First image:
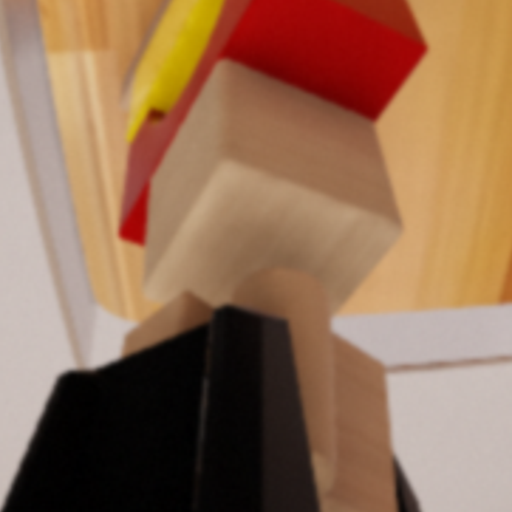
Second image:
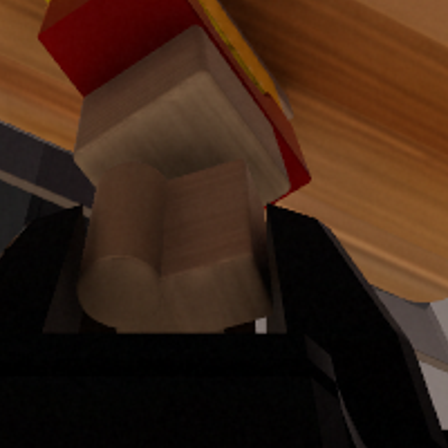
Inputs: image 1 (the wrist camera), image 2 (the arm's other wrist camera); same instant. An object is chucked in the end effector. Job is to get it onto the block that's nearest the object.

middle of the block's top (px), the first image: (270, 269)
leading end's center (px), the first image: (256, 349)
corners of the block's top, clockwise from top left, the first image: (222, 163), (408, 233), (308, 352), (138, 300)
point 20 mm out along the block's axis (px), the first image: (278, 380)
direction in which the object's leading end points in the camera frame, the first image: [0.02, -0.58, 0.81]
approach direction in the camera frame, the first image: [-0.06, -0.59, 0.80]
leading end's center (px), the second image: (178, 230)
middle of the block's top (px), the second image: (182, 175)
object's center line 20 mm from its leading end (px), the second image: (174, 309)
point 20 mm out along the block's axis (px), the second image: (186, 234)
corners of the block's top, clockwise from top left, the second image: (68, 158), (205, 70), (294, 192), (161, 272)
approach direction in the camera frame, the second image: [-0.01, -0.36, 0.93]
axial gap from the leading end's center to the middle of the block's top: 14.7 mm
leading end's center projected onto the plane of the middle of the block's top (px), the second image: (176, 187)
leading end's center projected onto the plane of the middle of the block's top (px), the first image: (251, 270)

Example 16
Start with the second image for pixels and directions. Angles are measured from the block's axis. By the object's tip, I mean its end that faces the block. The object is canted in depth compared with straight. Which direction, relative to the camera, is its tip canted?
Toward the camera

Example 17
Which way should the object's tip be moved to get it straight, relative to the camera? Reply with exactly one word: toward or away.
away

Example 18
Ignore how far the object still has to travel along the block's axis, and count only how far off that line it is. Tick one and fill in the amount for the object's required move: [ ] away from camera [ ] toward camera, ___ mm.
Toward camera, 2.3 mm

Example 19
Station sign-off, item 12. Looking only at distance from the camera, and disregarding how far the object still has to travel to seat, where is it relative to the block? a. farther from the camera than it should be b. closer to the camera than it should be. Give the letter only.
a

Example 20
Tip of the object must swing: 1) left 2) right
1

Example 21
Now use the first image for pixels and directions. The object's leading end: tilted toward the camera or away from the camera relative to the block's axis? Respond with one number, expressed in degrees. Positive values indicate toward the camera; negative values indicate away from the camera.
-1

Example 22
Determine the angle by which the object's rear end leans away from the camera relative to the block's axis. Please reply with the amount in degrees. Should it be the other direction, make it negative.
-1
